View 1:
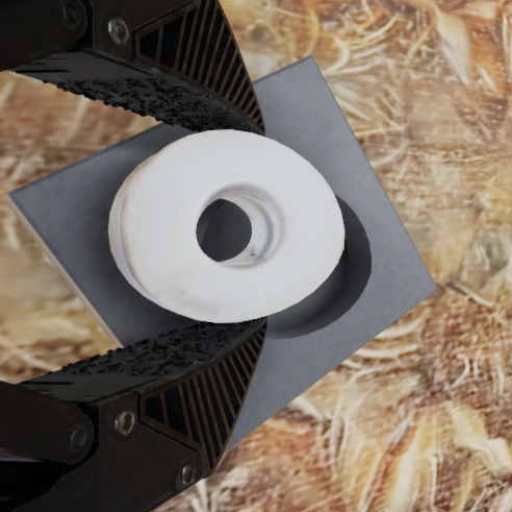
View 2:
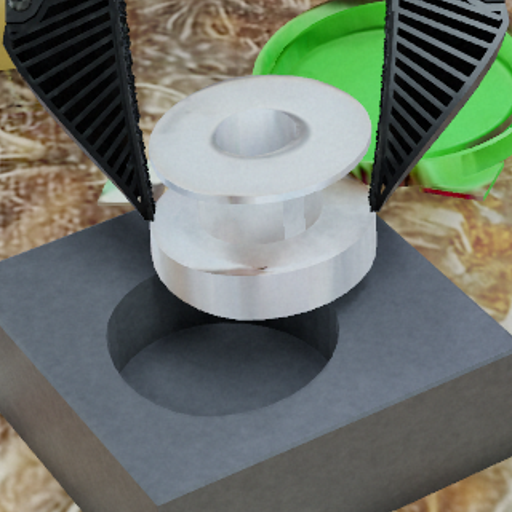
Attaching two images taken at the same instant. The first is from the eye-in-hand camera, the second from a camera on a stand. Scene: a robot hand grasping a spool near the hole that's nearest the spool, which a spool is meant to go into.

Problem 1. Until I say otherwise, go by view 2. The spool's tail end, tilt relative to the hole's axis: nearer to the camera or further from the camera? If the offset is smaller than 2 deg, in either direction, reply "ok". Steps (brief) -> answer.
Leading end at [259, 251]
30 mm back along its center line: [254, 137]
If it were straight, that would be at [254, 142]
The difference has a component of 5.4 px further from the camera
At about 2.6 px/mm, that's 5.4 / 2.6 = 2.1 mm
Its tail end leans asin(2.1 / 30) = 4° that way, so its leading end points nearer to the camera
Answer: Further
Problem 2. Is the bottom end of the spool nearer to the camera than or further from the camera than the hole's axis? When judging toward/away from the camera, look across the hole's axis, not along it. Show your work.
View 2: leading end at [259, 251], hole at [218, 335]
View 1: leading end at [218, 231], hole at [292, 260]
Let g be the gap along the axis, d the offset away from view 2's camera, and s the offset to the right in view 2
s ≈ 10.2 mm
In view 2 it looks 18.4 mm out along the axis: 0.78 g + 0.63 d - 0.01 s = 18.4
In view 1 it looks -21.4 mm out along the axis: 0.35 g - 0.93 d - 0.14 s = -21.4
Solving: g = 4.9 mm, d = 23.3 mm
Answer: Further
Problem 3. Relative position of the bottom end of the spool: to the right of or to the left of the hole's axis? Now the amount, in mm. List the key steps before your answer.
Leading end at [259, 251], hole at [218, 335]
Gap along the axis ≈ 4.8 mm
Pushed straight in, it lands at [260, 268]
Its miss has a component of 45.7 px to the right
Scale that way ≈ 4.47 px/mm
Offset = 45.7 / 4.47 = 10.2 mm
Answer: 10.2 mm right
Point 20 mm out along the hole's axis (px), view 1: [317, 262]
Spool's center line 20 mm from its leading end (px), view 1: [233, 231]
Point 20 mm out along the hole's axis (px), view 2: [214, 263]
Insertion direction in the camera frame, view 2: [0.05, 0.79, 0.61]
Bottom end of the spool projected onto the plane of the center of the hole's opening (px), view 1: [213, 231]
